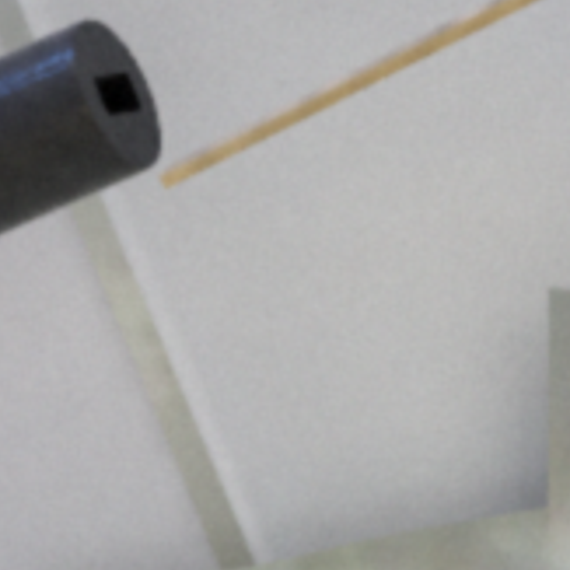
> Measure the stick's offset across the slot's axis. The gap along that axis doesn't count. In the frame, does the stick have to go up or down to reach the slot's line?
It has to go up in the frame.

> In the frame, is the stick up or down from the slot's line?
It's down from the line in the frame.

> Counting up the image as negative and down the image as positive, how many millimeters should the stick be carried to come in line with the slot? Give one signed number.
-7 mm

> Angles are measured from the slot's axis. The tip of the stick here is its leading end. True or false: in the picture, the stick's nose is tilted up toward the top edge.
False

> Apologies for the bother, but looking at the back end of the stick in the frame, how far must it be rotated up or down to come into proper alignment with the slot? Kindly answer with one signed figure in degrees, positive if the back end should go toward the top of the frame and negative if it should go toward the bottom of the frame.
-3°

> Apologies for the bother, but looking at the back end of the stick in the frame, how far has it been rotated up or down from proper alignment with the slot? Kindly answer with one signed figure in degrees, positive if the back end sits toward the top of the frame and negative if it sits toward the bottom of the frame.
+3°

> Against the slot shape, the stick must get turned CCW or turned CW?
CW

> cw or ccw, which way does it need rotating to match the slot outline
cw

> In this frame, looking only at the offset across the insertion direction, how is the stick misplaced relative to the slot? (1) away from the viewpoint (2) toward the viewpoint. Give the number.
2

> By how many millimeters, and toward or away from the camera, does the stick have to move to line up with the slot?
3 mm away from the camera.

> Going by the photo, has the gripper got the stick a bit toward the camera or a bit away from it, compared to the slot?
A bit toward the camera, 3 mm.
